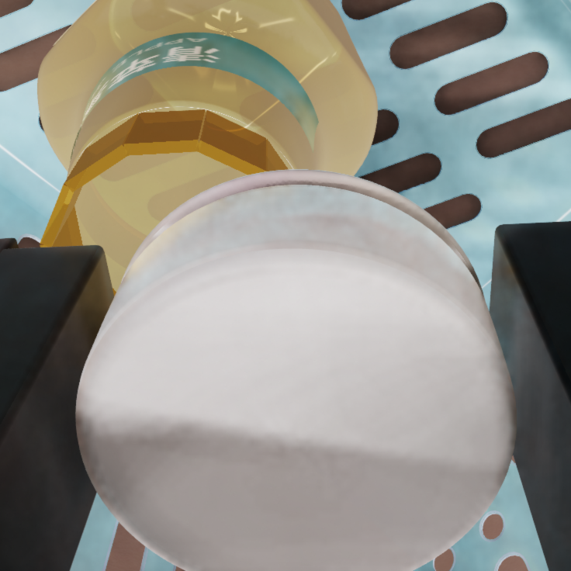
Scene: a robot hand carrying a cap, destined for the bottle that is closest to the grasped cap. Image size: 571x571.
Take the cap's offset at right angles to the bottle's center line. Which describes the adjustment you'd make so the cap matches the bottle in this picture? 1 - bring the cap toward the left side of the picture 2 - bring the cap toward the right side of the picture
1

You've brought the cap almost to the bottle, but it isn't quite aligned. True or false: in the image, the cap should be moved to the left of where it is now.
True

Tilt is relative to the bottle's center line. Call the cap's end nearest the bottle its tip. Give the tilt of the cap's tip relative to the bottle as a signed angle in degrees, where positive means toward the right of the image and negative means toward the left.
+4°

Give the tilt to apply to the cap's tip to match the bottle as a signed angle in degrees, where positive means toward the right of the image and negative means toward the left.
-4°
